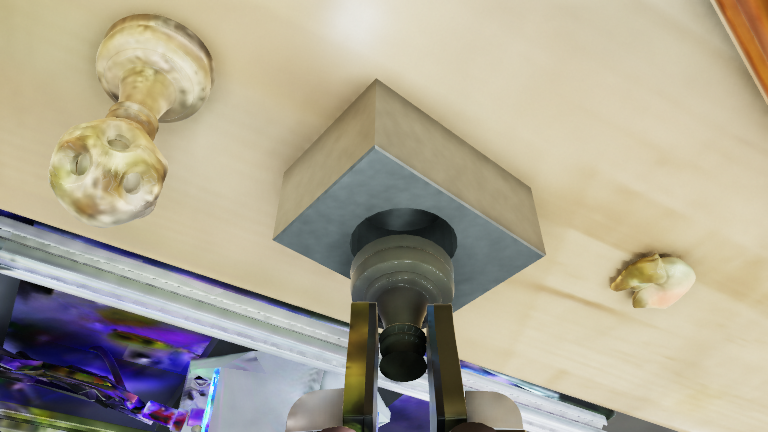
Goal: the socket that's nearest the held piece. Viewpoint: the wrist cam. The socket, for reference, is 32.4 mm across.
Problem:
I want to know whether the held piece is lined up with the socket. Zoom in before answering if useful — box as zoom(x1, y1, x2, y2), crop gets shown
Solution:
zoom(280, 172, 540, 432)
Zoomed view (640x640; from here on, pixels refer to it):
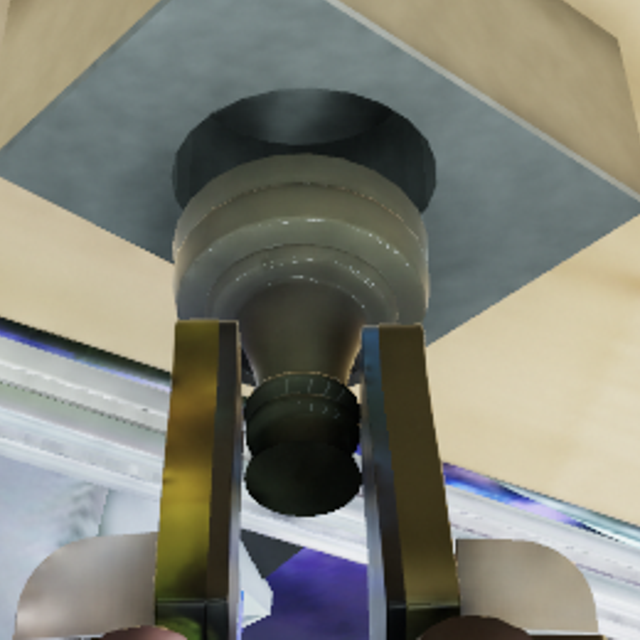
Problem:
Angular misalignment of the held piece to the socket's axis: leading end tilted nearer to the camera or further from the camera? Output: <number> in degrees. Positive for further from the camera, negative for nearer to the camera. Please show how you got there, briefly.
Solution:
If it were straight, the held piece would be seen about 52° from end-on
It's seen about 43° from end-on
Its tail end leans 52 - 43 = 9° nearer to the camera, so its leading end points further from the camera
Final answer: 9
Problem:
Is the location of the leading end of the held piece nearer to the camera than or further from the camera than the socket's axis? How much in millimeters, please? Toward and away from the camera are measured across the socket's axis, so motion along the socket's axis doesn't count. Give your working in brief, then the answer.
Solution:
Leading end at (300, 252), socket at (304, 180)
Gap along the axis ≈ 7.4 mm
Pushed straight in, it lands at (299, 204)
Its miss has a component of 24.2 px further from the camera
Scale that way ≈ 5.23 px/mm
Offset = 24.2 / 5.23 = 4.6 mm
Final answer: further, 4.6 mm
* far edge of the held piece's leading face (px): (301, 341)
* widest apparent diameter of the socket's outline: 266 px
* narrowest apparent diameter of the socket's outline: 173 px
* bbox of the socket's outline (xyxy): [171, 87, 436, 262]
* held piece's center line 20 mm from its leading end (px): (301, 375)
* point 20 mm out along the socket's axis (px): (306, 313)
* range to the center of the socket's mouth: 18.7 cm
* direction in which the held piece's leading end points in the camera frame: [0.01, -0.61, 0.79]
